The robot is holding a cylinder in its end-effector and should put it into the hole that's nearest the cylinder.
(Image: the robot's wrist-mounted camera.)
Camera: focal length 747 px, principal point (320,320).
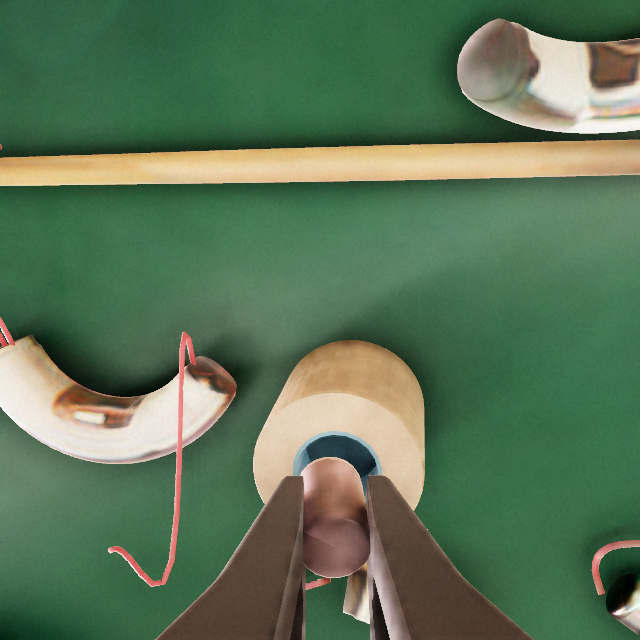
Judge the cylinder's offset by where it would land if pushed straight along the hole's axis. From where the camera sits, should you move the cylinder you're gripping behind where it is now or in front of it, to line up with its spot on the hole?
Behind
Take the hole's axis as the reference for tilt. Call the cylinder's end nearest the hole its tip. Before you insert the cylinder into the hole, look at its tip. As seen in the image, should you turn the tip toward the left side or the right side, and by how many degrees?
The right side, 9 degrees
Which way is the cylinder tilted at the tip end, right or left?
Left
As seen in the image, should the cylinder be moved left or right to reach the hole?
Right
